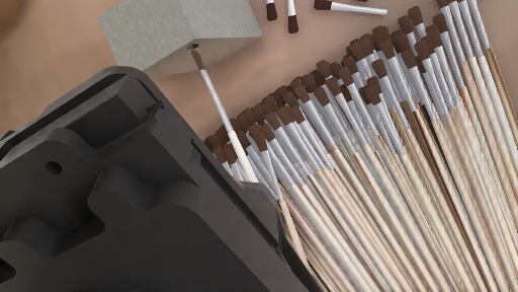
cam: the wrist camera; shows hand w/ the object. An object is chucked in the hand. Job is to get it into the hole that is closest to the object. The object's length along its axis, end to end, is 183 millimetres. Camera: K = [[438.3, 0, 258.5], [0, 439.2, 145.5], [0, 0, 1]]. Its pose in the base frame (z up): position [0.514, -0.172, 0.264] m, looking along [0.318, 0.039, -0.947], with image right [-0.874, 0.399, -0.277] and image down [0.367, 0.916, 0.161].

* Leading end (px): [194, 50]
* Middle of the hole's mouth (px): [192, 46]
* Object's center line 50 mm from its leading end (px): [239, 150]
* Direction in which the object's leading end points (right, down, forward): [-0.41, -0.91, 0.09]
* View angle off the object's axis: 71°
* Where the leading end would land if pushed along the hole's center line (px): [190, 42]
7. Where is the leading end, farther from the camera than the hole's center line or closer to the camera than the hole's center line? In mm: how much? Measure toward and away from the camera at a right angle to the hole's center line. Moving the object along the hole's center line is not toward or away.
Closer, 10.0 mm
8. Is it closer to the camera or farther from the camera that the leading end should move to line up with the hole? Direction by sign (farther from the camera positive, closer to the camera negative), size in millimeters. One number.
10.0
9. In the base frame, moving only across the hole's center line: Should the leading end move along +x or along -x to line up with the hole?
+x
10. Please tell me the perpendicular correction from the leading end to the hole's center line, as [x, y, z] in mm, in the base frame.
[3.5, 0.0, -9.4]
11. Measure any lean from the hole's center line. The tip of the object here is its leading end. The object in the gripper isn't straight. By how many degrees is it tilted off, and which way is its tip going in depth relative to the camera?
7°, tip away from the camera
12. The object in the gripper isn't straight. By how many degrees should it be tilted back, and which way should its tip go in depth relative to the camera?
7°, tip toward the camera
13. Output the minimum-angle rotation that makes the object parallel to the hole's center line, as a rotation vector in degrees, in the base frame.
[-7, 0, -3]
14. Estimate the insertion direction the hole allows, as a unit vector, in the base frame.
[0.00, -1.00, 0.00]
